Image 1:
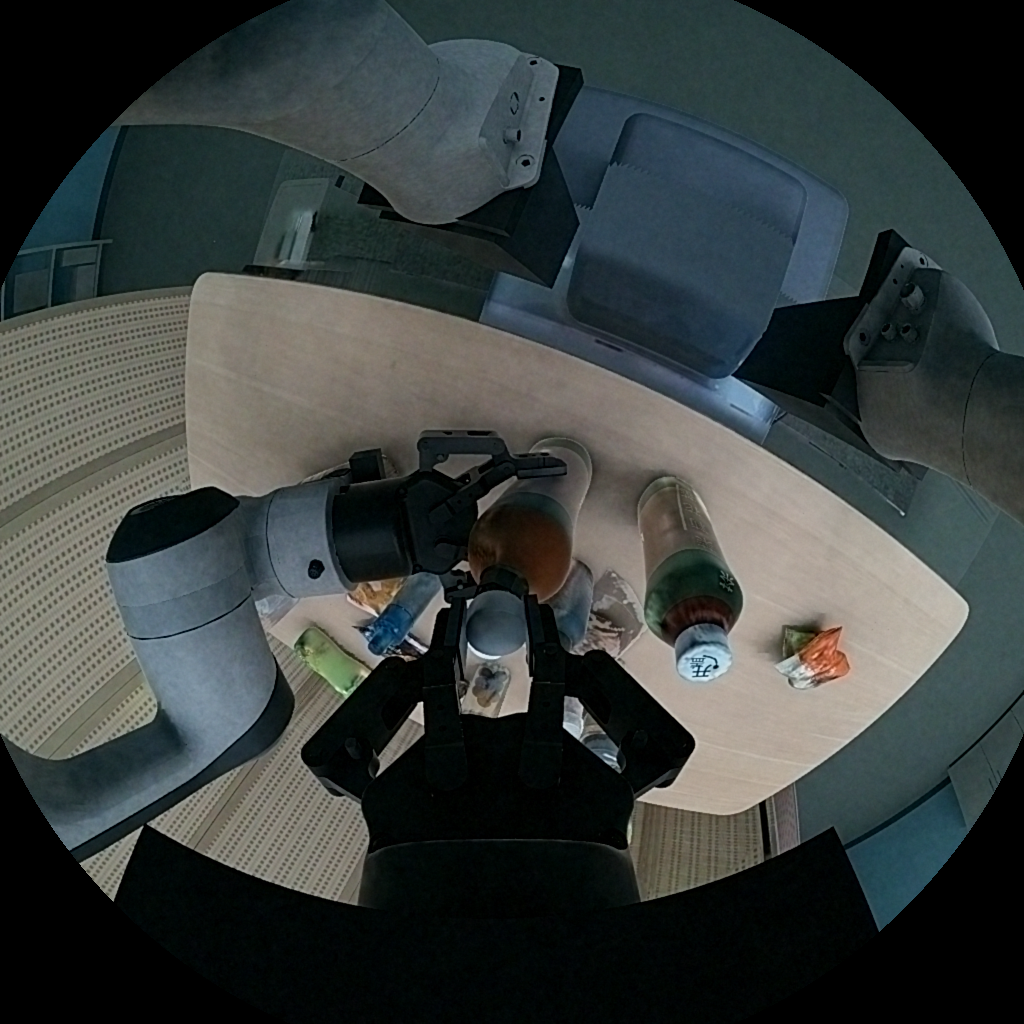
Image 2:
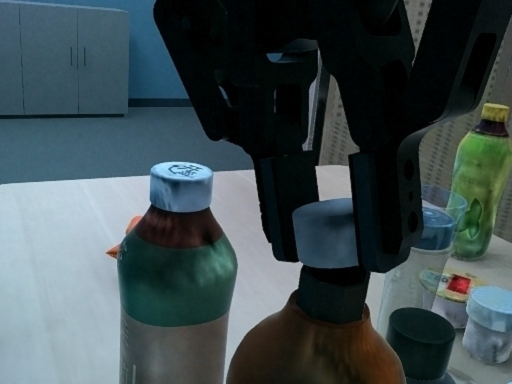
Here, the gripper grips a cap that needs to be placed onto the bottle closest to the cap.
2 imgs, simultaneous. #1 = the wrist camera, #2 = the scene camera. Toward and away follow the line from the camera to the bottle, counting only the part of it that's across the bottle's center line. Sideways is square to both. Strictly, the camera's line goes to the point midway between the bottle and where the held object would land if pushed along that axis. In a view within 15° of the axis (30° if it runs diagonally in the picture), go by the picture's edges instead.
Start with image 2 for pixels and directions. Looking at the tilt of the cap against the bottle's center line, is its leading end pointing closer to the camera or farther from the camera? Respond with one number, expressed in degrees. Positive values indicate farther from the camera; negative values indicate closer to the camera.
-7
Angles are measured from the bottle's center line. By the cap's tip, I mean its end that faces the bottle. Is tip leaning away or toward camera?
toward
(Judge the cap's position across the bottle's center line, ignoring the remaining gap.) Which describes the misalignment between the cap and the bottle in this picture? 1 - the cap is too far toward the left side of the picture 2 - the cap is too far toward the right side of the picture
2
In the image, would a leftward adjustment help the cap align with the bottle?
Yes
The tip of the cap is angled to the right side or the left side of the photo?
It is angled to the right side.
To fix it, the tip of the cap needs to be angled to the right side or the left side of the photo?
It needs to be angled to the left side.
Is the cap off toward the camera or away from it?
away
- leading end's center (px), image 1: [496, 613]
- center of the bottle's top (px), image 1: [495, 601]
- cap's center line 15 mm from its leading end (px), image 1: [496, 632]
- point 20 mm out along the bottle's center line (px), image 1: [483, 626]
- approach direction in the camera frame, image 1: [0.25, -0.41, 0.88]
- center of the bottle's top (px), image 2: [336, 270]
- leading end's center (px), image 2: [341, 255]
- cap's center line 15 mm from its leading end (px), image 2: [335, 212]
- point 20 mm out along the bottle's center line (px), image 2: [344, 216]
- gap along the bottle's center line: 4.1 mm
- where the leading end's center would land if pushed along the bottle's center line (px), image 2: [339, 265]
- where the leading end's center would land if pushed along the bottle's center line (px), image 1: [498, 608]
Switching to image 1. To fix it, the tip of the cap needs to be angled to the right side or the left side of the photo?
It needs to be angled to the right side.
